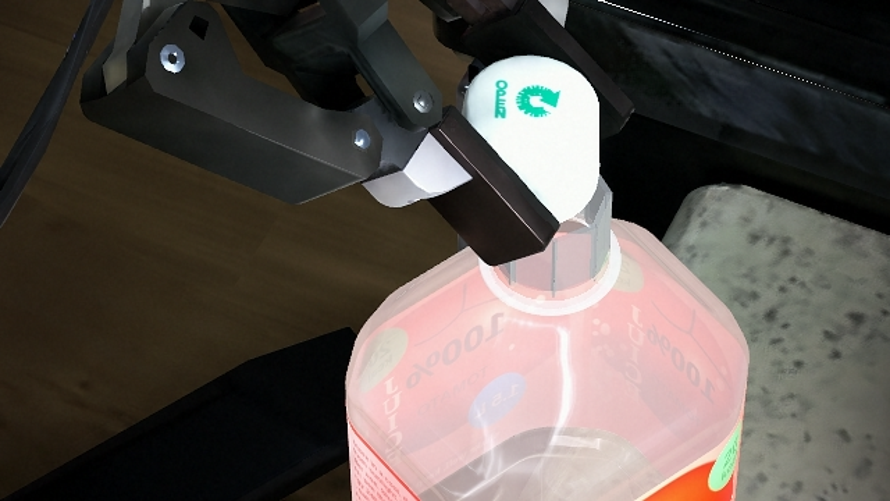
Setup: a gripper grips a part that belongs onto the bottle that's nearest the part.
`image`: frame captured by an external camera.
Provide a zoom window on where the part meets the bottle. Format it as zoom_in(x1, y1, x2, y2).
zoom_in(340, 0, 670, 330)
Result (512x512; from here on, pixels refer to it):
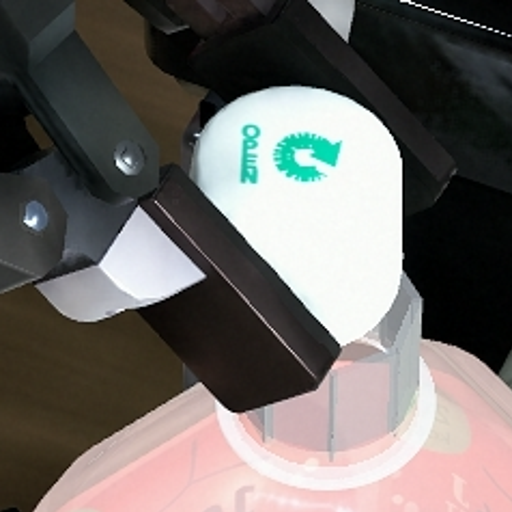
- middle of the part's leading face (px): (288, 266)
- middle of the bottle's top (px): (328, 303)
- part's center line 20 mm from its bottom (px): (296, 177)
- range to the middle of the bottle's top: 76.9 cm
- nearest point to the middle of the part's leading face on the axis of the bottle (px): (328, 278)
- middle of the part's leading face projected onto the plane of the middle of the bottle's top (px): (287, 291)
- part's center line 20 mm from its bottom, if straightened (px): (289, 174)

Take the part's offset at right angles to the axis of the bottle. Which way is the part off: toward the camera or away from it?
Away from the camera, 2 mm.

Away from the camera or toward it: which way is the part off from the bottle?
away

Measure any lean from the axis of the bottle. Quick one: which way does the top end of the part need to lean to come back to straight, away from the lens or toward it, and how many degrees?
Away from the lens, 2°

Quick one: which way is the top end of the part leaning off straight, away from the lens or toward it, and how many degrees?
Toward the lens, 2°

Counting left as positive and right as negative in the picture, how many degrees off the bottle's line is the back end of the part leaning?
-3°

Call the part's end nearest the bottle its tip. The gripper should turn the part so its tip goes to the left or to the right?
So the tip goes to the right.
